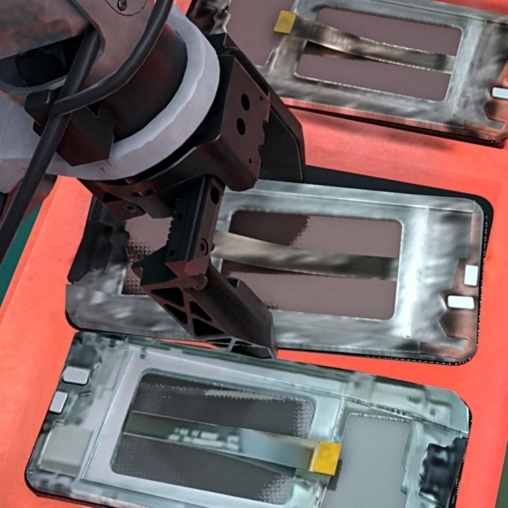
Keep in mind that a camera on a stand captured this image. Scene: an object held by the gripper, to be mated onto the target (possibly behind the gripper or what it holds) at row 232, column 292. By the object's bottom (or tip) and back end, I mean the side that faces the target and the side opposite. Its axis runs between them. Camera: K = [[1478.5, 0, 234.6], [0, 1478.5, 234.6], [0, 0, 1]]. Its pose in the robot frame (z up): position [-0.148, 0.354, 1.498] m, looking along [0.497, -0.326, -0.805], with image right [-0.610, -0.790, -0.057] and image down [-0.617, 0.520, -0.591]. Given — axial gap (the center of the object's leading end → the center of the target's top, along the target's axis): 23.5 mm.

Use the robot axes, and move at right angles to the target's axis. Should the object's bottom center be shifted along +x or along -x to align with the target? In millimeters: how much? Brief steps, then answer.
Move right ≈ 6.9 mm, along [-0.59, -0.80, 0.00]
Move to the far side ≈ 33.1 mm, along [0.80, -0.59, 0.00]
x: 6.9 × -0.59 + 33.1 × 0.8 = 22.4 mm
Answer: +x, 22.4 mm
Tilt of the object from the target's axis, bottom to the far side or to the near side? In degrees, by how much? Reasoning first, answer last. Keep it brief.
Bottom at [277, 265]
10 mm back along its center line: [275, 252]
If it were straight, that would be at [276, 250]
The difference has a component of 1.5 px to the near side
At about 2.12 px/mm, that's 1.5 / 2.12 = 0.7 mm
Its back end leans asin(0.7 / 10) = 4° that way, so its bottom points to the far side
Answer: far side, 4°
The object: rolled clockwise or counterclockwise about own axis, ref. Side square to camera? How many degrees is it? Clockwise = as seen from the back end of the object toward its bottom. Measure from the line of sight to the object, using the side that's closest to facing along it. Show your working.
Across its bottom, its midline runs from [80, 248] to [482, 284]
Square to the camera, that would run from [76, 291] to [479, 239]
So it's rolled about 15° clockwise
Answer: clockwise, 15°
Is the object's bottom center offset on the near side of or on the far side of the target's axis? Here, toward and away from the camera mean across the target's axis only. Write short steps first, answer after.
Bottom at [277, 265], target at [292, 232]
Gap along the axis ≈ 23.5 mm
Pushed straight on, it lands at [279, 299]
Its miss has a component of 66.4 px to the near side
Scale that way ≈ 2.01 px/mm
Offset = 66.4 / 2.01 = 33.0 mm
Answer: near side
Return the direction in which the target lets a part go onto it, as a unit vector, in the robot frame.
[0.00, 0.00, -1.00]
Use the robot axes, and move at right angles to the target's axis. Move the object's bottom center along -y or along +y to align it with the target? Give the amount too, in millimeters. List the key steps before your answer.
Move right ≈ 6.9 mm, along [-0.59, -0.80, 0.00]
Move to the far side ≈ 33.1 mm, along [0.80, -0.59, 0.00]
y: 6.9 × -0.8 + 33.1 × -0.59 = -25.0 mm
Answer: -y, 25.0 mm
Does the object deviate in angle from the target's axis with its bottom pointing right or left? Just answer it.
right
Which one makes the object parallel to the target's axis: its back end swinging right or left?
right
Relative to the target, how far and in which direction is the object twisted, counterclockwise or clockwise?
It's twisted 6° counterclockwise.
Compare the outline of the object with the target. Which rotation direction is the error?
Counterclockwise
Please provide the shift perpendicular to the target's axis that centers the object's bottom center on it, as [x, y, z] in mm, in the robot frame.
[22.5, -25.2, 0.0]
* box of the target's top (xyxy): [83, 133, 498, 343]
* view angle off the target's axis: 36°
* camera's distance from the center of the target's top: 61.3 cm
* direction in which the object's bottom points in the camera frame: [0.09, 0.53, 0.84]
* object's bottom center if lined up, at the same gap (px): [291, 197]
